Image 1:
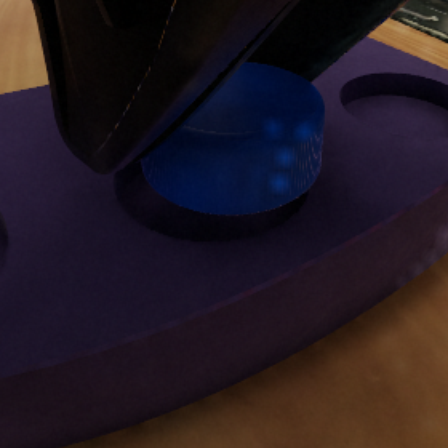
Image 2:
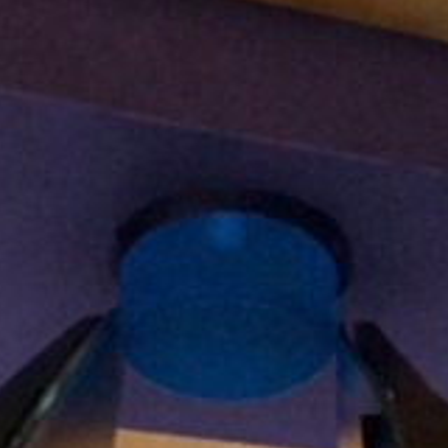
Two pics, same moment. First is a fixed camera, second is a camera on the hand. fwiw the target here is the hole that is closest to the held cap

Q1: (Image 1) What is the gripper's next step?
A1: Move the held cap 3.4 mm left and 3.5 mm away from the camera. Then slide it straight in.
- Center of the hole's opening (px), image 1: [212, 172]
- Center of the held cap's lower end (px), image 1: [231, 156]
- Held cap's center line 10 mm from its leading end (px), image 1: [231, 104]
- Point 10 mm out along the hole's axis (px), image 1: [211, 125]
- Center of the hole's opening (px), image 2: [231, 267]
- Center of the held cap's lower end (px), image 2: [229, 280]
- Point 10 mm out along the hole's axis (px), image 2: [230, 323]
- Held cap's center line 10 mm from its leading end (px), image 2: [227, 340]
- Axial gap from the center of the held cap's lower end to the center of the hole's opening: 5.9 mm
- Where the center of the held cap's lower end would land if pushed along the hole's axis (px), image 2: [230, 246]
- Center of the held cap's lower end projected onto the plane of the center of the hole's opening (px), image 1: [231, 184]
